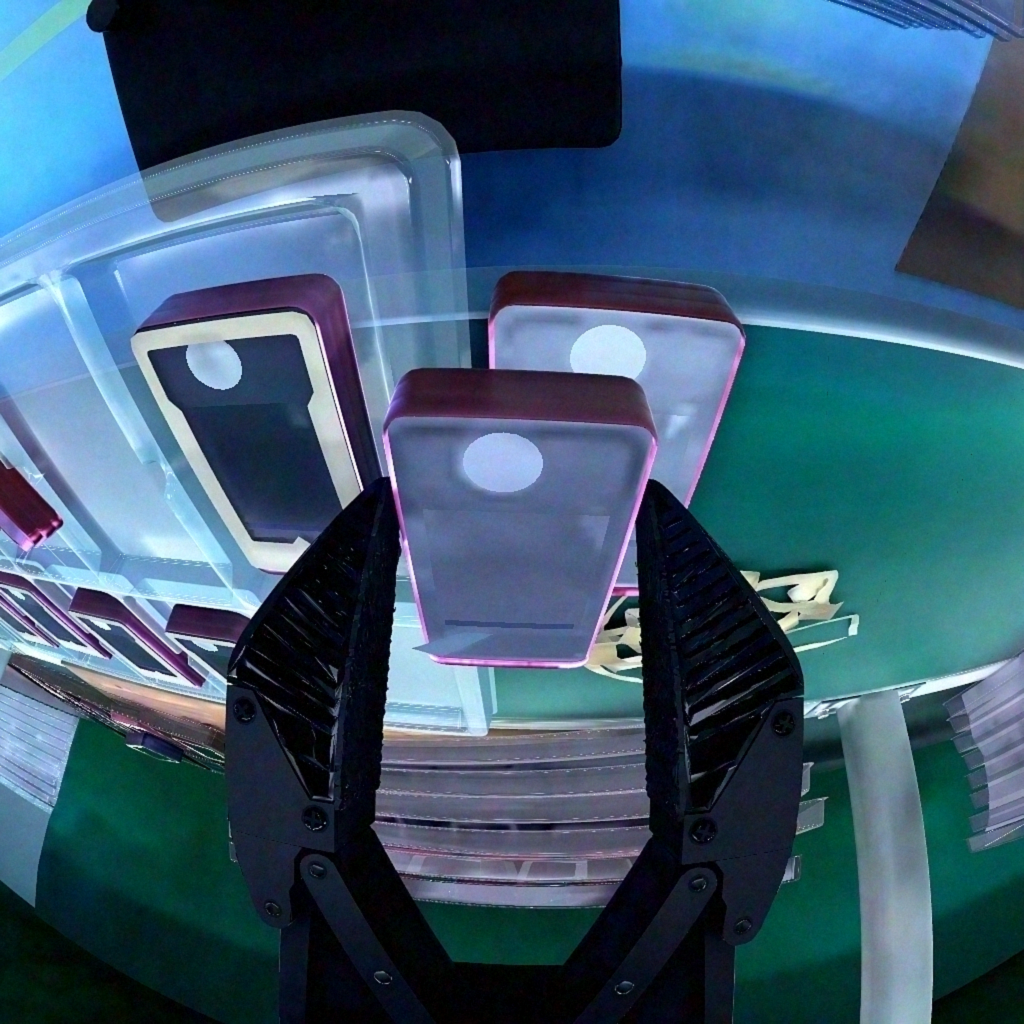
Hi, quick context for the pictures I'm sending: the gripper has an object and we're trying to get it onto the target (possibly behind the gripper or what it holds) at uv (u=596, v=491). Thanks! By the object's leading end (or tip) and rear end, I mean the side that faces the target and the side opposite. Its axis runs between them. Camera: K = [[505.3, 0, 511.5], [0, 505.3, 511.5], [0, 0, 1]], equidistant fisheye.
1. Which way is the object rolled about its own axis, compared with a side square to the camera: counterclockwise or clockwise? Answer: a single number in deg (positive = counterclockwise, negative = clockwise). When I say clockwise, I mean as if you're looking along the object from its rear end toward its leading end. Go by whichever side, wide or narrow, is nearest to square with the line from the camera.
-1
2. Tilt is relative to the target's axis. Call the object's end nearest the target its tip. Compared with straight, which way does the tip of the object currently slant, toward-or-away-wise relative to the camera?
Away from the camera
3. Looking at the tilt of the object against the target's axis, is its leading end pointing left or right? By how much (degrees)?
left, 1 degree
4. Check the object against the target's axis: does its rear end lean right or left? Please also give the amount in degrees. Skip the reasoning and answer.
right, 1 degree
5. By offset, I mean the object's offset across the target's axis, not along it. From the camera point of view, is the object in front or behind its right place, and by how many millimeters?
Behind, 16 mm
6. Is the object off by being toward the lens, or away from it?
Away from the lens, 16 mm.
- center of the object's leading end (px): [513, 538]
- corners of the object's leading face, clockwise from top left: [394, 365], [649, 375], [581, 634], [436, 629]
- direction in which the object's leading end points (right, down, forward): [0.02, -0.74, 0.68]
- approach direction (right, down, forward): [0.04, -0.76, 0.65]
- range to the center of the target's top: 12.8 cm
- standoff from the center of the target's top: 3 mm
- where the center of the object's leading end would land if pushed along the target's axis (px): [514, 531]
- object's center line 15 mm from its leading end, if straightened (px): [511, 584]
